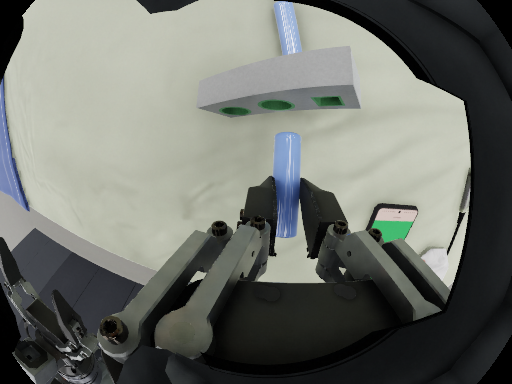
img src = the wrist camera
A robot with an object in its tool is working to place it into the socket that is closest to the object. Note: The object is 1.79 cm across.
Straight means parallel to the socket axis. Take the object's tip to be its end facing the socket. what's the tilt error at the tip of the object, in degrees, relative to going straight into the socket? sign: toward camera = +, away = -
-10°

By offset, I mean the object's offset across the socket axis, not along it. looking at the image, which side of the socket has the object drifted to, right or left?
right

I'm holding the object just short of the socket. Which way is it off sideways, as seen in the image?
Right.

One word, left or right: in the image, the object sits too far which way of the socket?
right
